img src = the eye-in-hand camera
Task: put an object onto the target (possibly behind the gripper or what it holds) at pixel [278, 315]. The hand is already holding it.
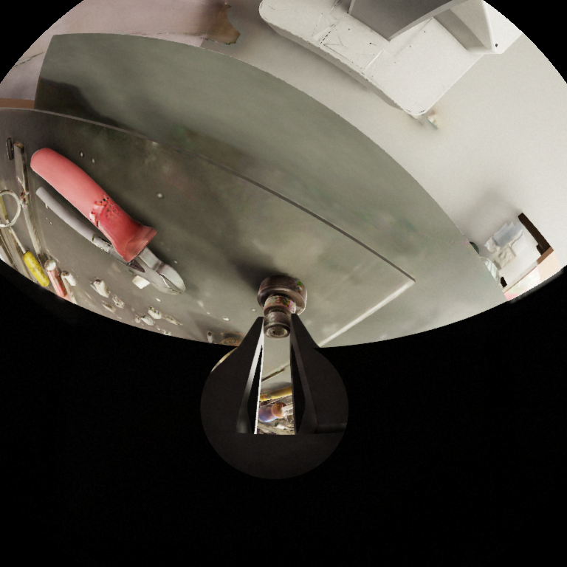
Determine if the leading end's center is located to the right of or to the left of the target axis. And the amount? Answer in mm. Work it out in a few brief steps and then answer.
Leading end at (277,319), target at (278,315)
Gap along the axis ≈ 4.2 mm
Pushed straight on, it lands at (278,313)
Its miss has a component of 0.5 px to the left
Scale that way ≈ 1.7 px/mm
Offset = 0.5 / 1.7 = 0.3 mm
Answer: 0.3 mm left

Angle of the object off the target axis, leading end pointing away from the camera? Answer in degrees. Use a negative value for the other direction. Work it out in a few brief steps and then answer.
If it were straight, the object would be seen about 57° from end-on
It's seen about 54° from end-on
Its back end leans 57 - 54 = 3° nearer to the camera, so its leading end points further from the camera
Answer: 3

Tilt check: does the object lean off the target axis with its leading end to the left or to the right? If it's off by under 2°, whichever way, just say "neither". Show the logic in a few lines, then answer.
Leading end at (277,319)
10 mm back along its center line: (276,334)
If it were straight, that would be at (273,334)
The difference has a component of 2.8 px to the right
At about 1.82 px/mm, that's 2.8 / 1.82 = 1.5 mm
Its back end leans asin(1.5 / 10) = 9° that way, so its leading end points to the left
Answer: left

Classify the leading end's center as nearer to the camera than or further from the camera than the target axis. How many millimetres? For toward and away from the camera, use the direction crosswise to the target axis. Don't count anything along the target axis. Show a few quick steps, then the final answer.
Leading end at (277,319), target at (278,315)
Gap along the axis ≈ 4.2 mm
Pushed straight on, it lands at (278,313)
Its miss has a component of 1.8 px nearer to the camera
Scale that way ≈ 0.95 px/mm
Offset = 1.8 / 0.95 = 1.9 mm
Answer: 1.9 mm nearer
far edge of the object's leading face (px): (275,327)
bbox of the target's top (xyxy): [262, 305, 294, 324]
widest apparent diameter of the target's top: 32 px
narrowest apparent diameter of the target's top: 18 px
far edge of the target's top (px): (276,323)
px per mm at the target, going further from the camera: 0.9
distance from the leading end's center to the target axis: 1.9 mm
